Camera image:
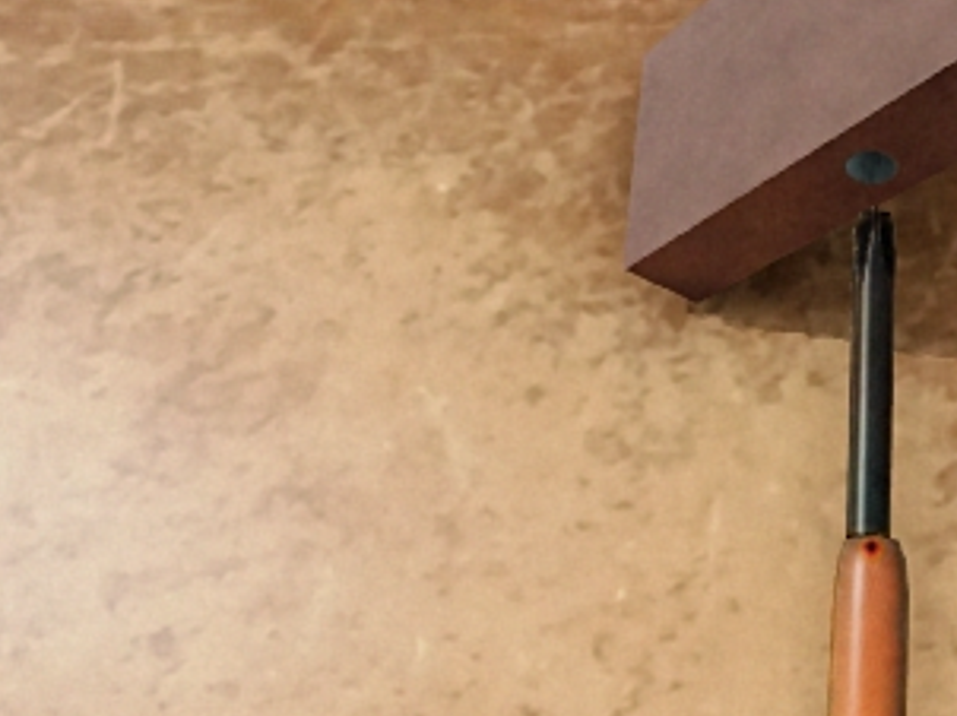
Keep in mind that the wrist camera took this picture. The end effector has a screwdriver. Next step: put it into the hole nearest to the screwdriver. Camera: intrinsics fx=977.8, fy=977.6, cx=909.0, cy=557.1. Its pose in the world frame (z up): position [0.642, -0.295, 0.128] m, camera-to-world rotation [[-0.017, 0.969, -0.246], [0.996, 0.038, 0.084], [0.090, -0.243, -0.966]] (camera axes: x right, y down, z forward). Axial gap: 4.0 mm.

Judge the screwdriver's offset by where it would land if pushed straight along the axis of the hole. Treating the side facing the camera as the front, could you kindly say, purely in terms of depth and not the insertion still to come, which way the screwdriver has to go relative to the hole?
Toward the front

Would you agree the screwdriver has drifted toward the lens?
No

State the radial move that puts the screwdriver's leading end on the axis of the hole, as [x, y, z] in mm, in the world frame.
[0.0, -0.7, 2.2]

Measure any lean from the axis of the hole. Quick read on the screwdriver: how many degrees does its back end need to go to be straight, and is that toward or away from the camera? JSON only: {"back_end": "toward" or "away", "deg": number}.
{"back_end": "toward", "deg": 5.7}

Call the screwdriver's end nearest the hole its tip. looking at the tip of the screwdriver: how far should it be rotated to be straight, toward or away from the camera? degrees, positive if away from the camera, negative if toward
+5.7°

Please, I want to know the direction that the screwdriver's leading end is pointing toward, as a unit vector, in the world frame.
[-1.00, 0.00, 0.10]
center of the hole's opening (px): [871, 167]
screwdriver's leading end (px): [875, 211]
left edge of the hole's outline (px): [846, 166]
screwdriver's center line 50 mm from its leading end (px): [863, 659]
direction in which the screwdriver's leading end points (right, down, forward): [0.02, -0.99, 0.15]
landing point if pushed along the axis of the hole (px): [876, 180]
